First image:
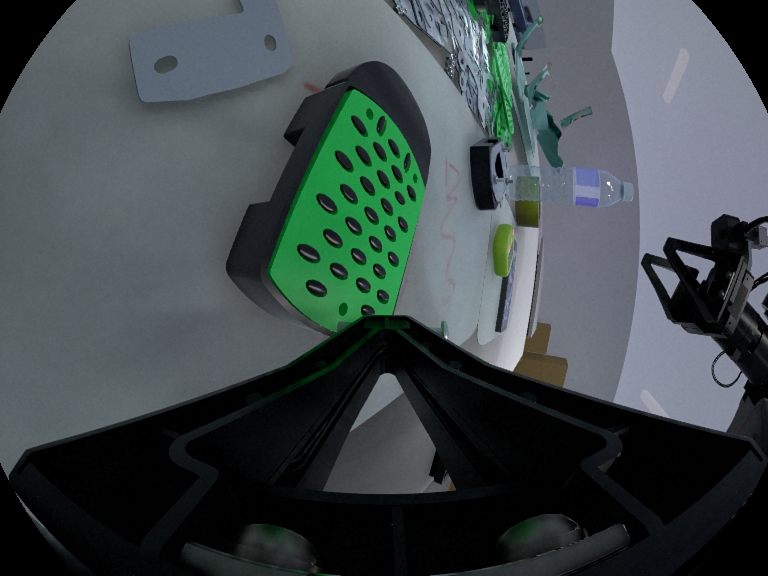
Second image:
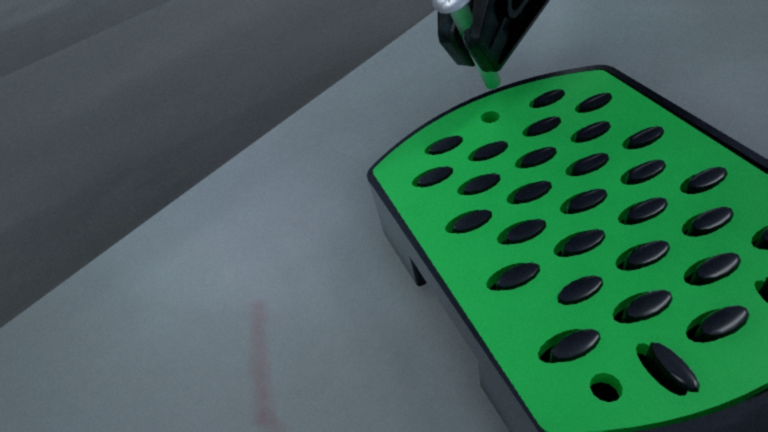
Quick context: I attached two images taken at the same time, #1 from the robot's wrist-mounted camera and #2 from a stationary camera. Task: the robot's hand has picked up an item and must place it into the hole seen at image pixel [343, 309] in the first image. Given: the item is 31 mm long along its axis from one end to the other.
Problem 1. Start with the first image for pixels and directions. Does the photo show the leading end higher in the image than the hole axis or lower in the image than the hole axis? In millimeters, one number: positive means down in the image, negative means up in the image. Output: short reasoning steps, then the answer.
Leading end at [338, 327], hole at [343, 309]
Gap along the axis ≈ 4.2 mm
Pushed straight in, it lands at [328, 324]
Its miss has a component of 18.7 px down in the image
Scale that way ≈ 3.29 px/mm
Offset = 18.7 / 3.29 = 5.7 mm
Answer: 5.7
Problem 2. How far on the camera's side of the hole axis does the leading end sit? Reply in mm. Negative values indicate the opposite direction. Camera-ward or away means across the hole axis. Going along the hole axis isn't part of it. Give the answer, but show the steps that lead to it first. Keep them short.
The first image: leading end at [338, 327], hole at [343, 309]
The second image: leading end at [492, 82], hole at [490, 117]
Let g be the gap along the axis, d the offset away from the first image's camera, and s the offset downward in the first image
s ≈ 5.7 mm
In the first image it looks -0.1 mm out along the axis: 0.78 g + 0.63 d - 0.03 s = -0.1
In the second image it looks 8.0 mm out along the axis: 0.79 g - 0.34 d + 0.51 s = 8.0
Solving: g = 4.2 mm, d = -5.1 mm
Answer: 5.1
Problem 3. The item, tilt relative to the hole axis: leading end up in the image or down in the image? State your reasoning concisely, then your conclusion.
Leading end at [338, 327]
30 mm back along its center line: [444, 335]
If it were straight, that would be at [436, 352]
The difference has a component of 18.6 px up in the image
At about 3.9 px/mm, that's 18.6 / 3.9 = 4.8 mm
Its tail end leans asin(4.8 / 30) = 9° that way, so its leading end points down in the image
Answer: Down
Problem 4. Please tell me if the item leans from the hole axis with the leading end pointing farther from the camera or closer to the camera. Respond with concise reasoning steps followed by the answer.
If it were straight, the item would be seen about 51° from end-on
It's seen about 74° from end-on
Its tail end leans 74 - 51 = 23° farther from the camera, so its leading end points closer to the camera
Answer: Closer
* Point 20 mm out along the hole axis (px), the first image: [399, 321]
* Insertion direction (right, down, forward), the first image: [-0.84, -0.13, 0.53]
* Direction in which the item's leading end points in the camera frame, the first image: [-0.99, -0.05, 0.13]
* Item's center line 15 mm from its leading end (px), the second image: [474, 42]
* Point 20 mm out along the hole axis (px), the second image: [486, 37]
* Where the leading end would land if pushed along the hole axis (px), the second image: [493, 97]
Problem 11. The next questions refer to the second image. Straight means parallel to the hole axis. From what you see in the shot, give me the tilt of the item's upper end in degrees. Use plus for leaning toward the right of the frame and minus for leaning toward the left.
-13°
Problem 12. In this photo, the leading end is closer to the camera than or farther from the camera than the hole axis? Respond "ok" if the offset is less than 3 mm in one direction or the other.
Farther
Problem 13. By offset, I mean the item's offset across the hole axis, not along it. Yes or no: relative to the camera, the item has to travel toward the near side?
Yes
